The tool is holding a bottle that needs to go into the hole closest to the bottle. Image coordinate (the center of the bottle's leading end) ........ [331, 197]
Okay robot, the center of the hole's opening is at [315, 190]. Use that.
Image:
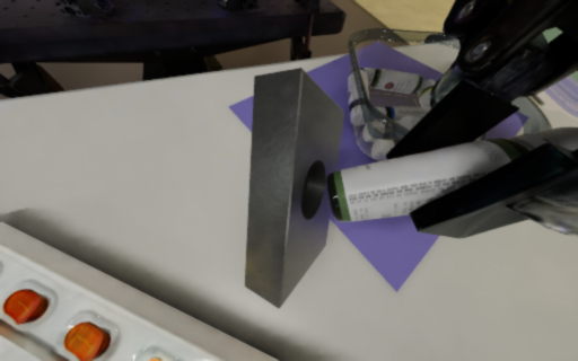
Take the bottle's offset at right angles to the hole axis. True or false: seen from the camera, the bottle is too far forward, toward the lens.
False
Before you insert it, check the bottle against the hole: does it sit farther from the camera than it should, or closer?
Farther
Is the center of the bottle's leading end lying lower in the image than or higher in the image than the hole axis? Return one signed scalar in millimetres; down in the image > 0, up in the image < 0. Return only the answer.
1.9
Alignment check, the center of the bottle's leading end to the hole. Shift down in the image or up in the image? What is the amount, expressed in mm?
1.9 mm up
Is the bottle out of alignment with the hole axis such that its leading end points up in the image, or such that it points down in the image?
down
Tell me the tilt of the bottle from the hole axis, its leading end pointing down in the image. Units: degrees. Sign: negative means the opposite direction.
23
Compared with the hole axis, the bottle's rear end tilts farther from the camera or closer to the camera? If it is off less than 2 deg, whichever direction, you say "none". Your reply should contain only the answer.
farther
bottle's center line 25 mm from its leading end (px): [389, 187]
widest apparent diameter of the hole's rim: 61 px
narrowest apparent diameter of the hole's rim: 21 px
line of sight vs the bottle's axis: 84 deg
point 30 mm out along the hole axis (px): [387, 205]
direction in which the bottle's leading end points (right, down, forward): [-0.93, 0.20, 0.31]
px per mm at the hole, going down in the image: 2.1
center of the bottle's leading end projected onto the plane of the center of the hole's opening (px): [317, 194]
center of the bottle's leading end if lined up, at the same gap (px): [328, 193]
